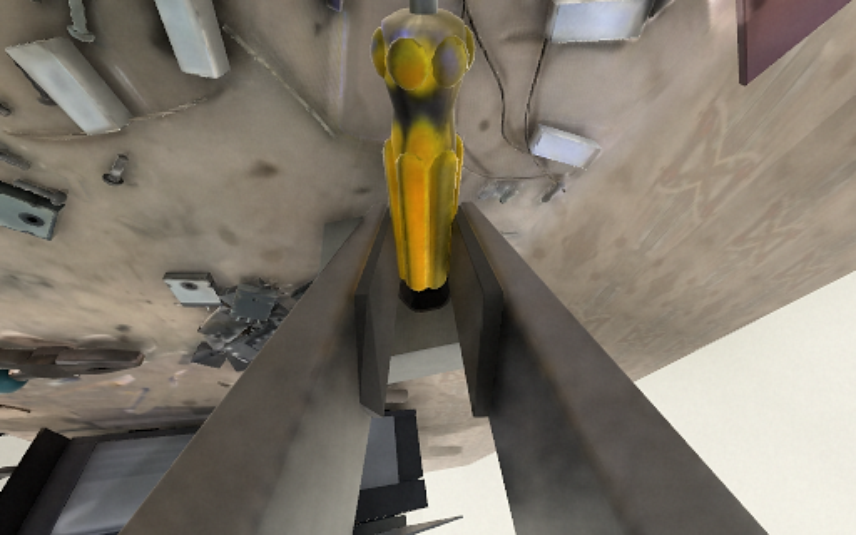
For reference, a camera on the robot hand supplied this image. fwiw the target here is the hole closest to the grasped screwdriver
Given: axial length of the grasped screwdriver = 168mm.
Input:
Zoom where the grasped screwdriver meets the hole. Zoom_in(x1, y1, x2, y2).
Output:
zoom_in(280, 60, 580, 360)
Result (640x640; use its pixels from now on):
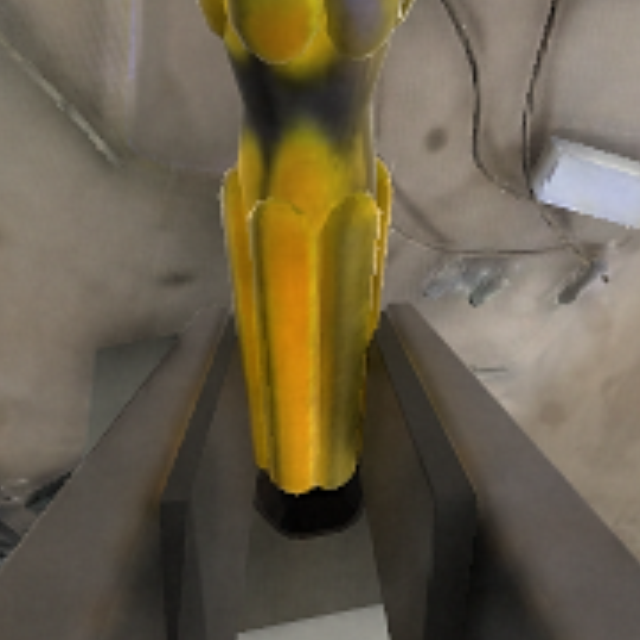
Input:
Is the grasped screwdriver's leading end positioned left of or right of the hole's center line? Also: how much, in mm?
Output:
Right, 0.2 mm
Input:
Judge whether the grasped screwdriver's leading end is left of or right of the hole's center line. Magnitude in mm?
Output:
Right, 0.2 mm
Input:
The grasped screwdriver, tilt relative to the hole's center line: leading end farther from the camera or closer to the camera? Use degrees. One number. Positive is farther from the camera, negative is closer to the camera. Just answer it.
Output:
2
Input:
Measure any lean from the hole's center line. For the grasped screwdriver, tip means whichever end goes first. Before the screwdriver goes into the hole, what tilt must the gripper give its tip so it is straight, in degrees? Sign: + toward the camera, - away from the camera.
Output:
+2°
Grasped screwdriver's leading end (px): [307, 457]
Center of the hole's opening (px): [312, 486]
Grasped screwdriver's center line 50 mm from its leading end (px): [306, 160]
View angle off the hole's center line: 36°
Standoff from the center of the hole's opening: 10.3 mm
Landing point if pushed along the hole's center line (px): [314, 493]
